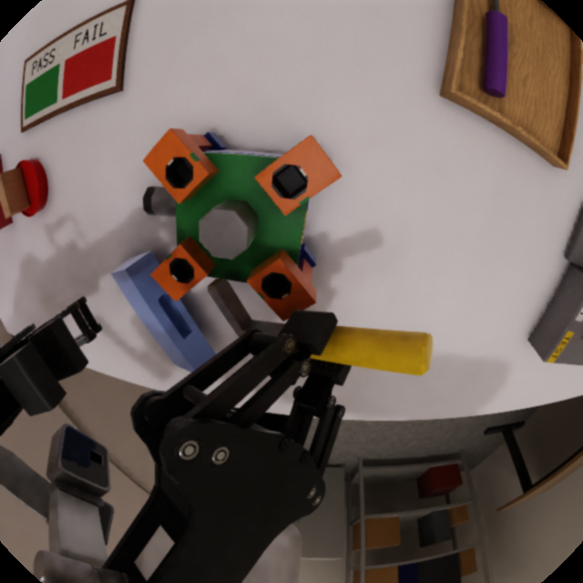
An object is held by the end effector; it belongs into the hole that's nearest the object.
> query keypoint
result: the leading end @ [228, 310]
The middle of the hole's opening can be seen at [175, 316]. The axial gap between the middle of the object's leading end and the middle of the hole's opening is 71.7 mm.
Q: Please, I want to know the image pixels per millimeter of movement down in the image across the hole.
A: 1.3
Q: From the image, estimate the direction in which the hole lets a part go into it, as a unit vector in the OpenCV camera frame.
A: [-0.80, 0.00, 0.60]
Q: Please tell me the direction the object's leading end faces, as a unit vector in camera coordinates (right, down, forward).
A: [-0.75, 0.00, 0.66]
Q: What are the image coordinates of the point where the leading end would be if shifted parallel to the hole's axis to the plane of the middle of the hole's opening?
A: [170, 305]
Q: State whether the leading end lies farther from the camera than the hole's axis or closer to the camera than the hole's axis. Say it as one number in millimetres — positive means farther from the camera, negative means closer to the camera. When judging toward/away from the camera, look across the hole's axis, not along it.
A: -5.4
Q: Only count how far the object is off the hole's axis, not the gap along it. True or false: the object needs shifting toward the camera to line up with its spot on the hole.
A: False
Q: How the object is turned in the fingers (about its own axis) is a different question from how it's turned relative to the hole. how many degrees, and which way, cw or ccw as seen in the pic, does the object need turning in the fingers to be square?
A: 6° ccw
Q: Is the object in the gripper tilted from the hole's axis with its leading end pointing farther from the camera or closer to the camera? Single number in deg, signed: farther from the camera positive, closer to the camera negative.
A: 4
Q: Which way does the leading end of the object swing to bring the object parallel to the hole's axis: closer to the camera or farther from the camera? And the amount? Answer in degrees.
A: closer, 4°
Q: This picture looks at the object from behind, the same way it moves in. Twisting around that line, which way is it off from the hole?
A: Counterclockwise.
